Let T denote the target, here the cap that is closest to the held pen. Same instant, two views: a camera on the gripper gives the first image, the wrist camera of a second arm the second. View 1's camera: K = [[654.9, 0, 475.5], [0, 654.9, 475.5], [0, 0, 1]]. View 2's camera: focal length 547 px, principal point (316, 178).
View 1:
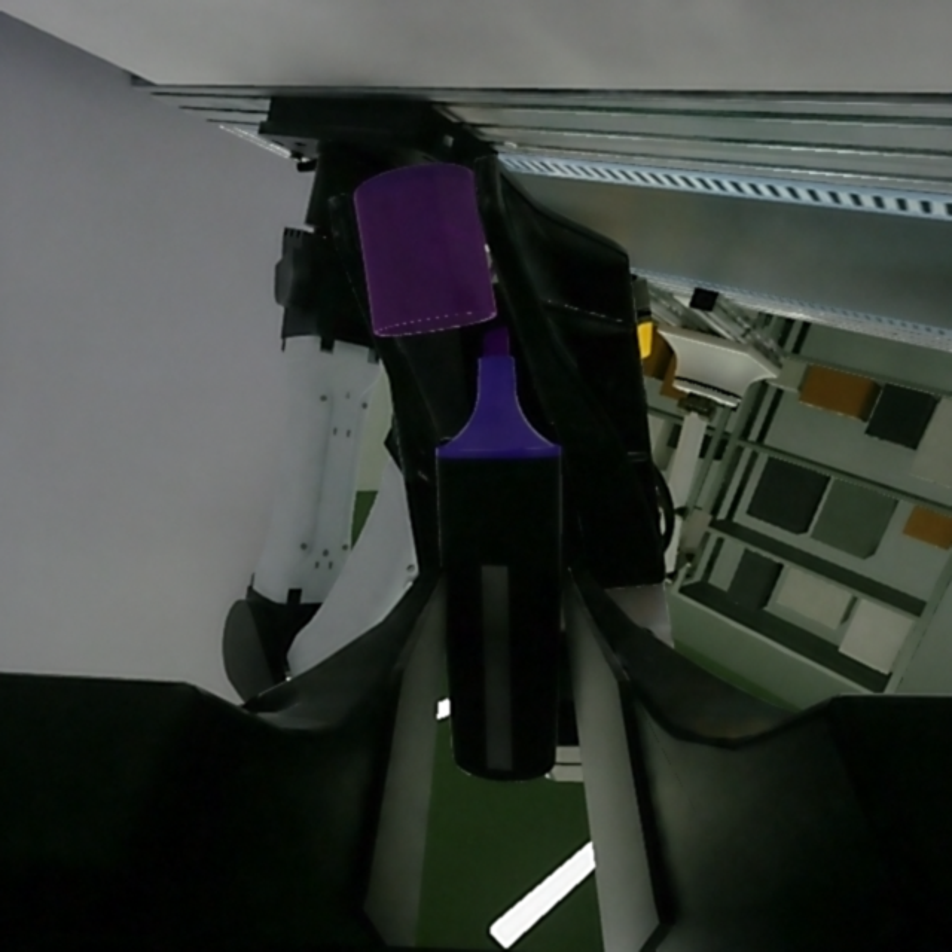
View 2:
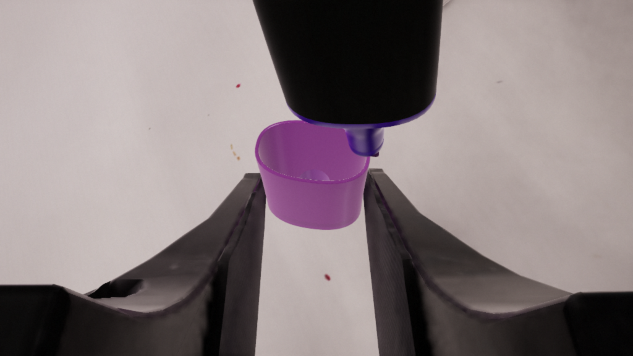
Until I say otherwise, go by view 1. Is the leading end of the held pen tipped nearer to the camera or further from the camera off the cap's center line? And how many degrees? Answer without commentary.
Nearer, 2.9 degrees

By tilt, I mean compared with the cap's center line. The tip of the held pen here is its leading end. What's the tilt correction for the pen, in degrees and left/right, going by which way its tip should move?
7.1° left

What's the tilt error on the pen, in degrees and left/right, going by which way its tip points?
7.1° right

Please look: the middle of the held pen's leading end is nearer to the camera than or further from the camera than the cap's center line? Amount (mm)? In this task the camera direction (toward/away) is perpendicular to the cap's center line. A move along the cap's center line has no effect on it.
Nearer, 0.9 mm
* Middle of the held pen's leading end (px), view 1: (496, 326)
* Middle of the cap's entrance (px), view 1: (435, 324)
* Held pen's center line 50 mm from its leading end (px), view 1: (500, 553)
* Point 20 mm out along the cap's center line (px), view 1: (449, 416)
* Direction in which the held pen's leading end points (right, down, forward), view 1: [-0.02, -0.99, -0.12]
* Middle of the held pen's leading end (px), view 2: (368, 155)
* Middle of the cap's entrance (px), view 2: (312, 150)
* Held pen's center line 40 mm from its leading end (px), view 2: (353, 39)
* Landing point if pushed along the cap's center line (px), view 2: (367, 160)
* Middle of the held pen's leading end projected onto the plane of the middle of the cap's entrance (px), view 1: (494, 314)

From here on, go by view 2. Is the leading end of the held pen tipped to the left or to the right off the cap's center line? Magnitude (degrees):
Right, 7.6 degrees

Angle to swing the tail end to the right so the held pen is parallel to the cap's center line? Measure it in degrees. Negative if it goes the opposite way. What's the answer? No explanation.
+7.6
